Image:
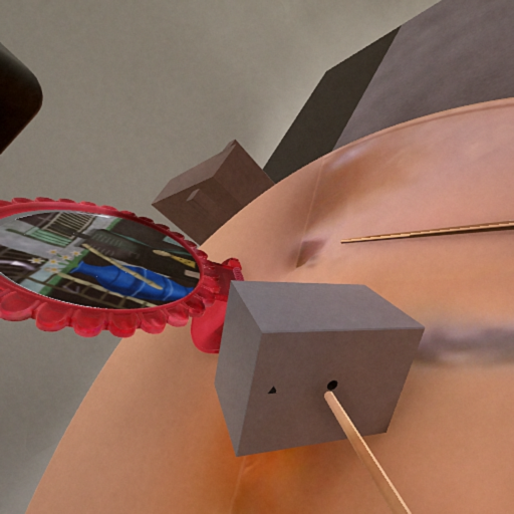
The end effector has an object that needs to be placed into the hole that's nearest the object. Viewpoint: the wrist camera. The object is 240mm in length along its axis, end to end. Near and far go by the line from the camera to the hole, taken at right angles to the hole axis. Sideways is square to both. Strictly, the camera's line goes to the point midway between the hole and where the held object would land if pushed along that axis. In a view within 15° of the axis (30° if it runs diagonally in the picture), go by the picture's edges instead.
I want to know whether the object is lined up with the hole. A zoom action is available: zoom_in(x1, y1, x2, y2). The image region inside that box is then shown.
zoom_in(240, 340, 350, 450)
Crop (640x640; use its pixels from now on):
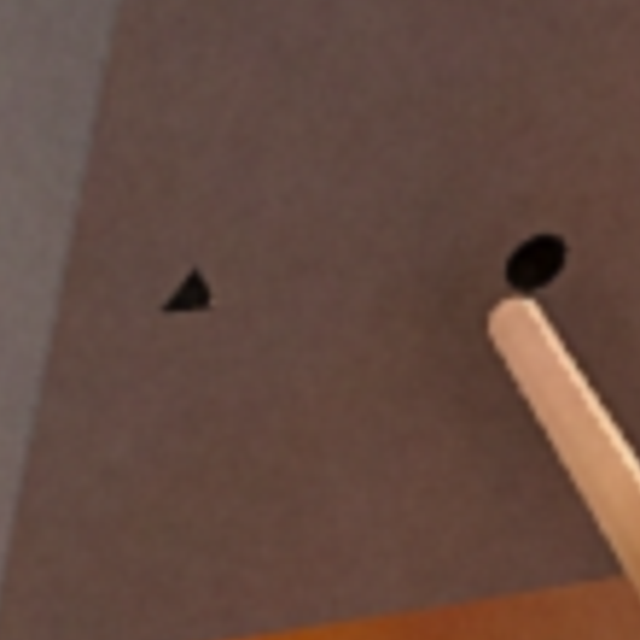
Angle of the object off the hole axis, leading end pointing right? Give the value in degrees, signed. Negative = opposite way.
2
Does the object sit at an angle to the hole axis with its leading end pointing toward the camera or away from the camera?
away
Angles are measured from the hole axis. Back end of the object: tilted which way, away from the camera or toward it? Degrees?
Toward the camera, 12°
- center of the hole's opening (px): [536, 262]
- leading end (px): [514, 322]
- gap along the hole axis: 4 mm
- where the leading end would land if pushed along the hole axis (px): [484, 279]
